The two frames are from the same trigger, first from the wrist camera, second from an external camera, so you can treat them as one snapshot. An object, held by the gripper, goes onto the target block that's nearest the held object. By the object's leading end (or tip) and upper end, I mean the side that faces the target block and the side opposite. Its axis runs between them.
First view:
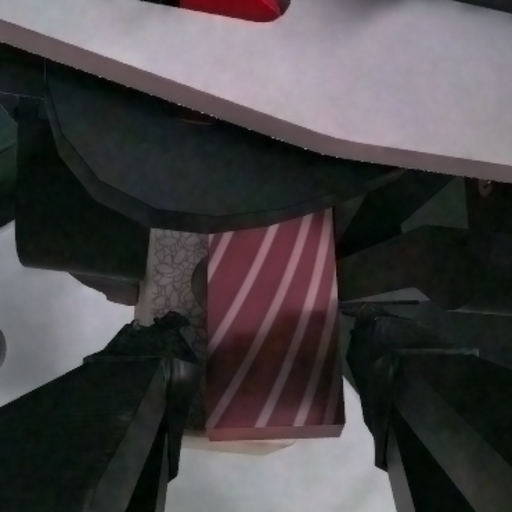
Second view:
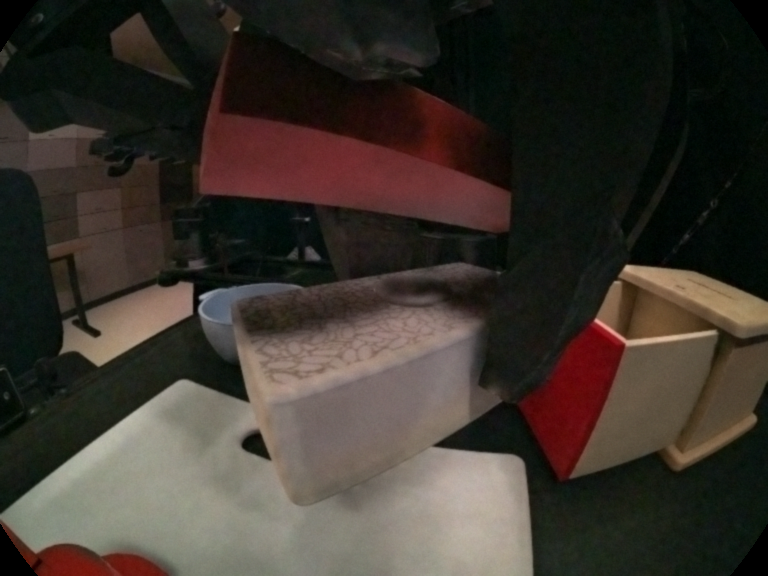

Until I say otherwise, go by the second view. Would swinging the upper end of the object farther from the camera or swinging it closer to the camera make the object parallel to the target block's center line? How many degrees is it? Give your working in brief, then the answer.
If it were straight, the object would be seen about 90° from end-on
It's seen about 107° from end-on
Its upper end leans 107 - 90 = 17° farther from the camera, so its leading end points closer to the camera
=> Closer, 17°
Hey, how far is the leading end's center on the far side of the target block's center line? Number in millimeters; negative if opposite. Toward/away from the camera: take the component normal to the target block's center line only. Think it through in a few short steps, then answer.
The second view: leading end at [432, 199], target block at [414, 283]
The first view: leading end at [271, 264], target block at [227, 282]
Let g be the gap along the axis, d the offset away from the second view's camera, and s the offset to the right in the second view
s ≈ 2.8 mm
In the second view it looks 14.9 mm out along the axis: 0.96 g + 0.27 d - 0.01 s = 14.9
In the first view it looks 5.4 mm across the axis (right is positive): -0.98 d + 0.18 s = 5.4
Solving: g = 17.0 mm, d = -5.0 mm
=> -5.0
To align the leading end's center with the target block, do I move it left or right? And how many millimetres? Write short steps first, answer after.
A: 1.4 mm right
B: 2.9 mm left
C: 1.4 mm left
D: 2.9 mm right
Leading end at [432, 199], target block at [414, 283]
Gap along the axis ≈ 16.9 mm
Pushed straight on, it lands at [428, 291]
Its miss has a component of 14.6 px right
Scale that way ≈ 5.12 px/mm
Offset = 14.6 / 5.12 = 2.9 mm
=> B
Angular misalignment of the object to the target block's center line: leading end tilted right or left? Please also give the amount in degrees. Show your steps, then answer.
Leading end at [432, 199]
10 mm back along its center line: [429, 149]
If it were straight, that would be at [434, 144]
The difference has a component of 4.3 px left
At about 5.55 px/mm, that's 4.3 / 5.55 = 0.8 mm
Its upper end leans asin(0.8 / 10) = 5° that way, so its leading end points right
=> Right, 5°
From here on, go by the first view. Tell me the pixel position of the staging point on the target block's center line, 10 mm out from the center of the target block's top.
[237, 267]
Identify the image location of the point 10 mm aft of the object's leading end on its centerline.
[271, 240]
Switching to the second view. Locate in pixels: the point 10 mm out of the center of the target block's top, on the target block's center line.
[416, 234]
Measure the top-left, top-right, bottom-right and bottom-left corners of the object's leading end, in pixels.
[213, 112], [575, 220], [495, 233], [199, 194]
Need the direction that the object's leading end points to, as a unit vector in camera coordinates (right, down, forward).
[0.02, 1.00, -0.01]
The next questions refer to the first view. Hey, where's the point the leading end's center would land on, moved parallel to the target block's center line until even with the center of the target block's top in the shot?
[251, 289]
